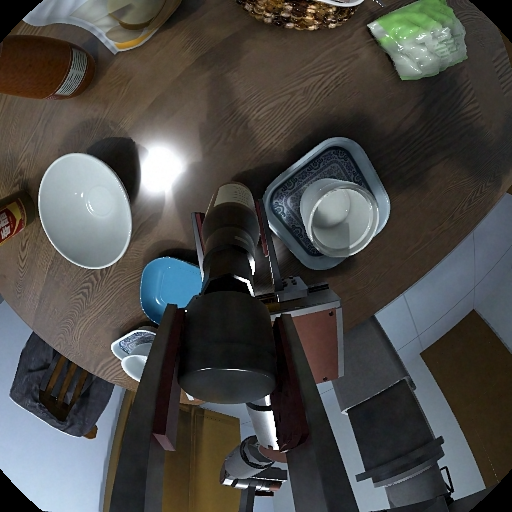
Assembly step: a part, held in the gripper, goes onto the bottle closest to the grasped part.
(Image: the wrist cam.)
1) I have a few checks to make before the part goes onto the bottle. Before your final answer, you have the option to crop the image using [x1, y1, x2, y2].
[70, 140, 340, 410]
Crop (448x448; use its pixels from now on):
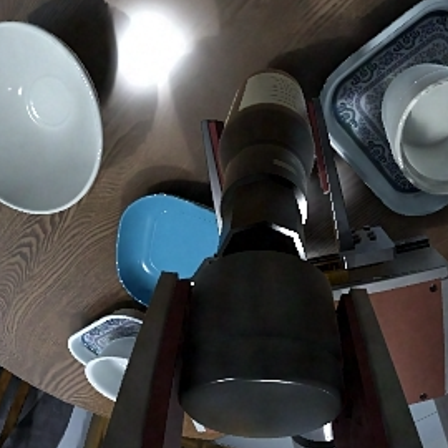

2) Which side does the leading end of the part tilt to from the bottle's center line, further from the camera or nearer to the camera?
Nearer

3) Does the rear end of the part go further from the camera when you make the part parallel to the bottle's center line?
No

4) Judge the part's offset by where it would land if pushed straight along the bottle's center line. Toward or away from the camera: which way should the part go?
Away from the camera

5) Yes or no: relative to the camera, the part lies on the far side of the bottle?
No
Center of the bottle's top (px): (261, 257)
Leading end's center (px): (262, 301)
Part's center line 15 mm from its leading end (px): (261, 359)
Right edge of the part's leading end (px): (332, 301)
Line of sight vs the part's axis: 51°
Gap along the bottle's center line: 25 mm
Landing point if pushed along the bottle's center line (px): (263, 234)
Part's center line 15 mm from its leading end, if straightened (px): (261, 356)
